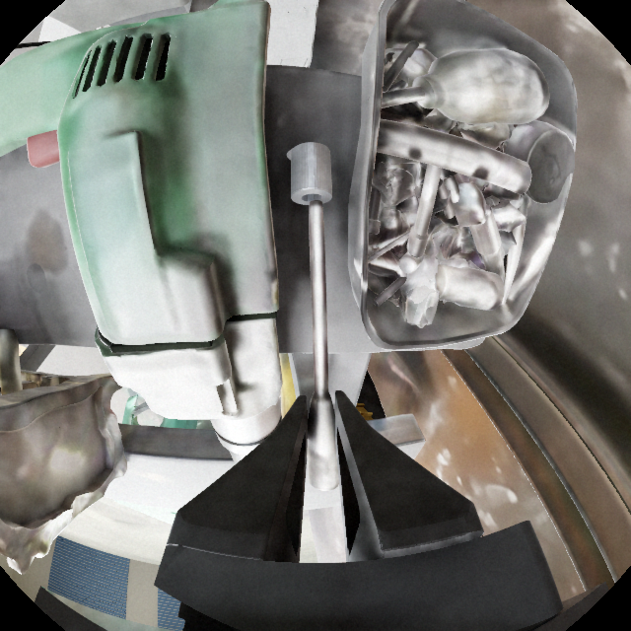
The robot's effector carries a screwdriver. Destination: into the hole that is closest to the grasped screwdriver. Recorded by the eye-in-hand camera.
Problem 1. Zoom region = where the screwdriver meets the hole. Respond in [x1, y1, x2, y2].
[260, 190, 360, 290]
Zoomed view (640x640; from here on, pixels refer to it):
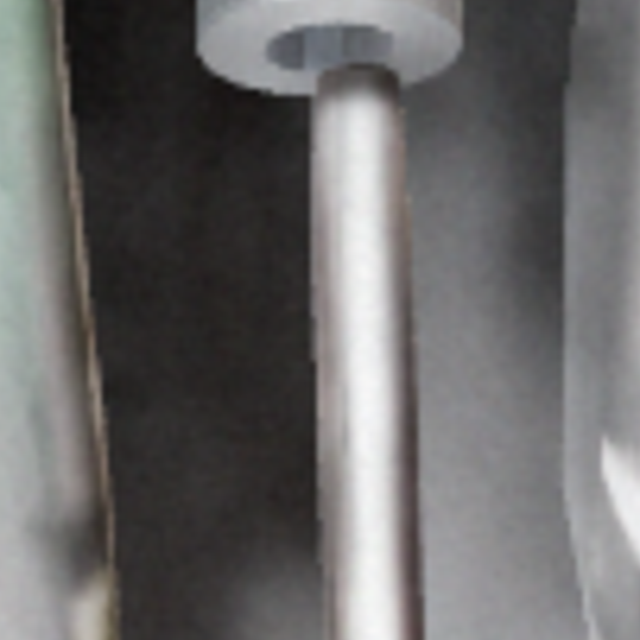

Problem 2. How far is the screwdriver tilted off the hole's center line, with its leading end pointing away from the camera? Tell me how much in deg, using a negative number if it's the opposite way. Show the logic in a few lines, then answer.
If it were straight, the screwdriver would be seen about 67° from end-on
It's seen about 75° from end-on
Its back end leans 75 - 67 = 8° away from the camera, so its leading end points toward the camera
So: -8

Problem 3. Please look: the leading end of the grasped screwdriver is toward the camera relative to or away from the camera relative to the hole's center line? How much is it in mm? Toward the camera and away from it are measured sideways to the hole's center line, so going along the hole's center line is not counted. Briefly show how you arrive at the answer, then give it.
Leading end at (356, 69), hole at (329, 48)
Gap along the axis ≈ 0.6 mm
Pushed straight in, it lands at (356, 59)
Its miss has a component of 12.2 px away from the camera
Scale that way ≈ 6.68 px/mm
Offset = 12.2 / 6.68 = 1.8 mm
So: away, 1.8 mm

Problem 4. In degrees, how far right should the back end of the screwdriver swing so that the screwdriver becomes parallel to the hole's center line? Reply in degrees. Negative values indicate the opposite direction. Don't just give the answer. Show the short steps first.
Leading end at (356, 69)
30 mm back along its center line: (370, 579)
If it were straight, that would be at (369, 575)
The difference has a component of 1.9 px right
At about 17.76 px/mm, that's 1.9 / 17.76 = 0.1 mm
Its back end leans asin(0.1 / 30) = 0° that way
So: 0
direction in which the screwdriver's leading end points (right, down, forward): [-0.03, -0.99, -0.15]
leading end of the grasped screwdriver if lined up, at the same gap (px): (330, 58)
